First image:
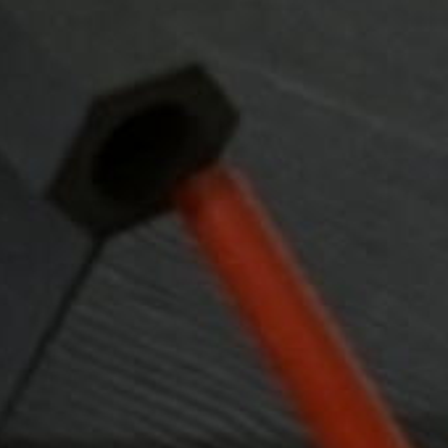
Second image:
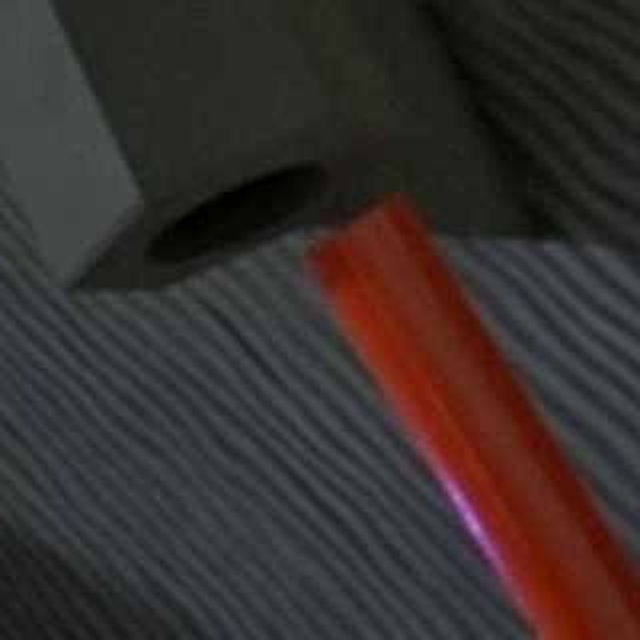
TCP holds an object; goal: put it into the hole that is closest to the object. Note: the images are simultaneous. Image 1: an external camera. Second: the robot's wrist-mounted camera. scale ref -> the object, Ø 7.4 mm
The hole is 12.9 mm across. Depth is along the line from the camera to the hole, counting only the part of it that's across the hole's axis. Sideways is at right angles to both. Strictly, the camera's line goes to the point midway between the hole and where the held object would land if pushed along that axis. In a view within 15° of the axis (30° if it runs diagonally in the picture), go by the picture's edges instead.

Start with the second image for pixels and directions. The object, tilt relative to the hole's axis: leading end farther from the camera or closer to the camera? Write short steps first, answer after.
If it were straight, the object would be seen about 77° from end-on
It's seen about 91° from end-on
Its rear end leans 91 - 77 = 14° farther from the camera, so its leading end points closer to the camera
Answer: Closer
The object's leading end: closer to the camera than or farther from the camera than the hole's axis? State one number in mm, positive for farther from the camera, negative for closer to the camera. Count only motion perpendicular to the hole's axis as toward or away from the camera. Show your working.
The second image: leading end at (349, 224), hole at (241, 214)
The first image: leading end at (205, 188), hole at (148, 155)
Let g be the gap along the axis, d the offset away from the second image's camera, and s the offset to the right in the second image
s ≈ 5.7 mm
In the second image it looks 3.4 mm out along the axis: 0.97 g + 0.25 d - 0.01 s = 3.4
In the first image it looks -1.6 mm across the axis (down is positive): 0.99 d - 0.13 s = -1.6
Solving: g = 3.8 mm, d = -0.9 mm
Answer: -0.9
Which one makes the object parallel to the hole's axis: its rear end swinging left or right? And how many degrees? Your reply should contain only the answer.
6° left
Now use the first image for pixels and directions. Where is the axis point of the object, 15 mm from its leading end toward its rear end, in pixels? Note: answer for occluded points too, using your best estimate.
(275, 302)
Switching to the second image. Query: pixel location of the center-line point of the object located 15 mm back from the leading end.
(480, 432)
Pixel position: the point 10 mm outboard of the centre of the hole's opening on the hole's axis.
(310, 358)
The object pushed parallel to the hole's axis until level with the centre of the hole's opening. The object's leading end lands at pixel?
(322, 170)
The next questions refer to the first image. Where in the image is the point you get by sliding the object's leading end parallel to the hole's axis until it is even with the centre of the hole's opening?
(183, 167)
